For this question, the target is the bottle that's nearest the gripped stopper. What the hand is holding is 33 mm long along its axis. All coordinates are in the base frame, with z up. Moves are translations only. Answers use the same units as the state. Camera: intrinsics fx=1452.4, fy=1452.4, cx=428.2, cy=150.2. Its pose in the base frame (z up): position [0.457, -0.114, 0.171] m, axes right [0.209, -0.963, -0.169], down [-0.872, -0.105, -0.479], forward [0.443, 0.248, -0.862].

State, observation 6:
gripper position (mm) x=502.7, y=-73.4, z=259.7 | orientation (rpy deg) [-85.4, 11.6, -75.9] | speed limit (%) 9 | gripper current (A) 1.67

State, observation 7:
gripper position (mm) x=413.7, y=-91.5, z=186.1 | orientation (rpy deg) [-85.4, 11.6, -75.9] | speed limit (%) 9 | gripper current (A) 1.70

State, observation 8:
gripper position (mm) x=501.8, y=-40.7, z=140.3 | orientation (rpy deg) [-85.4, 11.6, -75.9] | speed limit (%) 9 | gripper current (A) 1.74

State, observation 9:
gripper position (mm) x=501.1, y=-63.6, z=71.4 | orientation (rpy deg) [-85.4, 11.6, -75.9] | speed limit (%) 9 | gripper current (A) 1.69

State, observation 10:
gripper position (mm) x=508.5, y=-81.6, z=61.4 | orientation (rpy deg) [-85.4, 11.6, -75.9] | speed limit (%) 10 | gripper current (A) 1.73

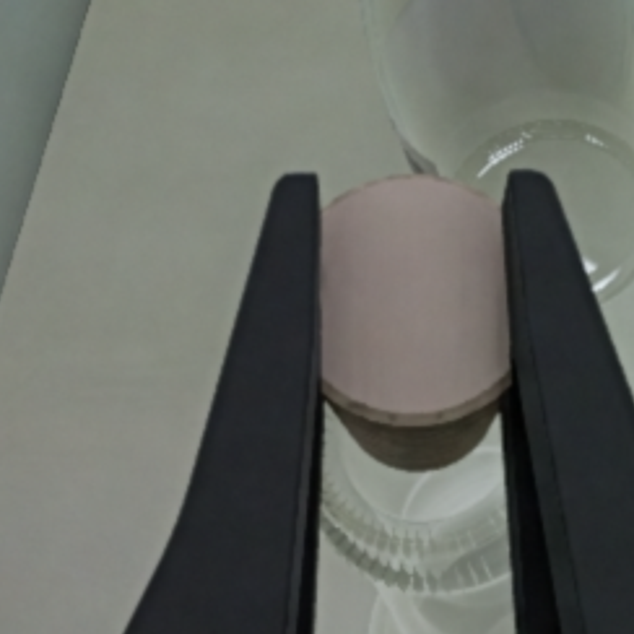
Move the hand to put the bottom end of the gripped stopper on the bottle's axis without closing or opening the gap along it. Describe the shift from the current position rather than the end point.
x=-1.9, y=-0.4, z=0.0

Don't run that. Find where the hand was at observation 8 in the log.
x=501.8, y=-40.7, z=140.3

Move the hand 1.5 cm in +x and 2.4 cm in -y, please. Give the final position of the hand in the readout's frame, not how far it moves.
x=523.5, y=-105.6, z=61.4
